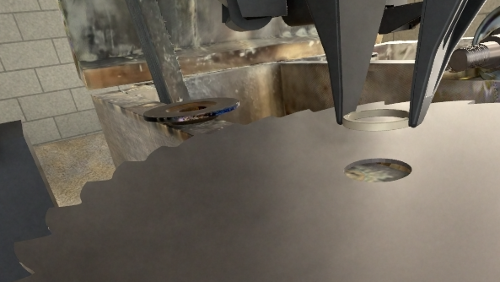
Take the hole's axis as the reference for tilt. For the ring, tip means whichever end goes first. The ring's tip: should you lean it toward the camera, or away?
away
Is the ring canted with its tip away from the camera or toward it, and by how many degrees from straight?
Tip toward the camera, 2°
